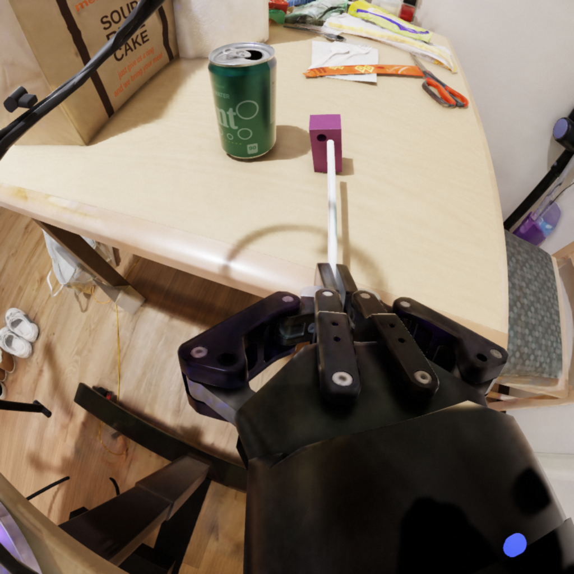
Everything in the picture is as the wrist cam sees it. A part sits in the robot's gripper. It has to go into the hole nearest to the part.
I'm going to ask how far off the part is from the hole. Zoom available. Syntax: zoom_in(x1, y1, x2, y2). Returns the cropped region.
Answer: zoom_in(280, 90, 380, 190)
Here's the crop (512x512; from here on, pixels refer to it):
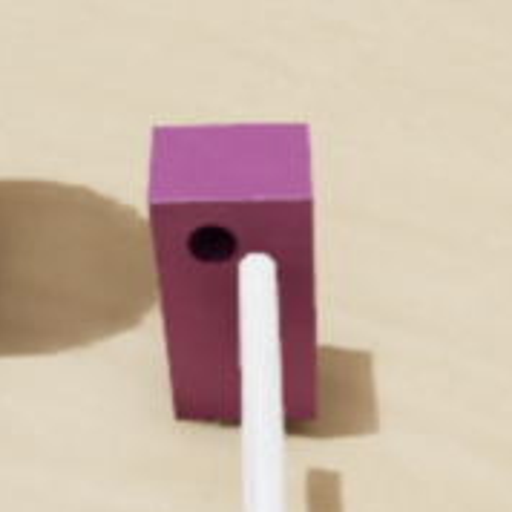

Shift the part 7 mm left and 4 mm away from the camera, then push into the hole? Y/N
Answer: Yes. It's already straight, so go ahead.
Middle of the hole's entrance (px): [212, 244]
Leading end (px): [257, 267]
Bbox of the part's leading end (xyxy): [239, 253, 275, 281]
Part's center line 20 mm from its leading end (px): [260, 349]
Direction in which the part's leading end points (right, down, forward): [0.07, -0.92, 0.38]
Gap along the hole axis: 11 mm
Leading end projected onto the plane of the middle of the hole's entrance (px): [256, 227]
